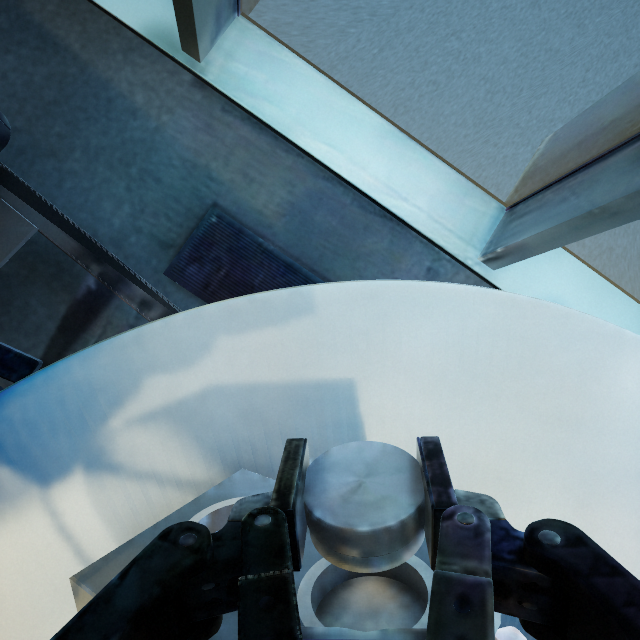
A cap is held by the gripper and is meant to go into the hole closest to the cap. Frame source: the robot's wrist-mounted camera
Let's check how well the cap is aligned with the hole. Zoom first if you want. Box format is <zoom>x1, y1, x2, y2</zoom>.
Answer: <zoom>230, 390, 480, 640</zoom>
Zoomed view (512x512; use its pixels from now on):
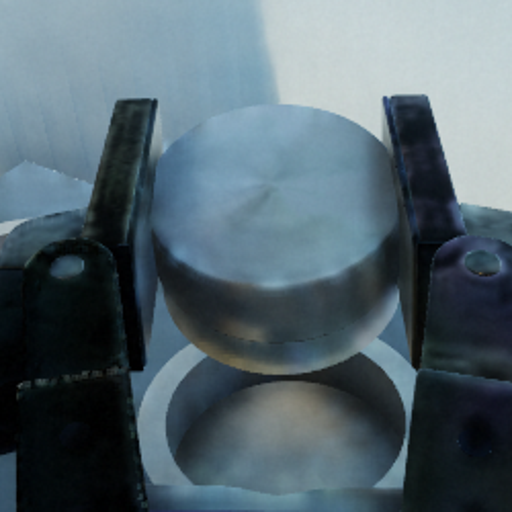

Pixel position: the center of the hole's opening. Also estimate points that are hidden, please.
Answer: (284, 414)

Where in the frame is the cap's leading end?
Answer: (280, 270)

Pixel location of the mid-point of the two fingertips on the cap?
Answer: (270, 145)

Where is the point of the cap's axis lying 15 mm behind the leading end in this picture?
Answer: (273, 198)

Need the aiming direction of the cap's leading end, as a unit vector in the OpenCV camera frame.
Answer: [0.11, 0.90, 0.41]

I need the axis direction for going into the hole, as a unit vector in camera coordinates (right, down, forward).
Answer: [0.10, 0.97, 0.23]

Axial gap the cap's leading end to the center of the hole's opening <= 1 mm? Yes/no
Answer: no

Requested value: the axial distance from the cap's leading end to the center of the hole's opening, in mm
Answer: 32 mm

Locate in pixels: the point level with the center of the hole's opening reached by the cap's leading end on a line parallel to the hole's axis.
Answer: (295, 437)

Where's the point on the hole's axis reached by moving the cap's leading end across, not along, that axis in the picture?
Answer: (269, 251)

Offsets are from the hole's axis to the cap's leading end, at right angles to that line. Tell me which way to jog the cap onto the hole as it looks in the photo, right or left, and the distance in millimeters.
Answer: Left, 2 millimeters

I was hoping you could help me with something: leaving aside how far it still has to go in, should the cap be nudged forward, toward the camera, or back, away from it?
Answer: back

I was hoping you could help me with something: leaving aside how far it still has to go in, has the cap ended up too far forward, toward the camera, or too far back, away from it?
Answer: forward

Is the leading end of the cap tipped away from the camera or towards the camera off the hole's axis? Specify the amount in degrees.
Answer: away, 11°

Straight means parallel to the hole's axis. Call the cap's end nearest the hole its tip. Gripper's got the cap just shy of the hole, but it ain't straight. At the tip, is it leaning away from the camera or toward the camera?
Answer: Away

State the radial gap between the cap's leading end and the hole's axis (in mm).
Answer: 5 mm
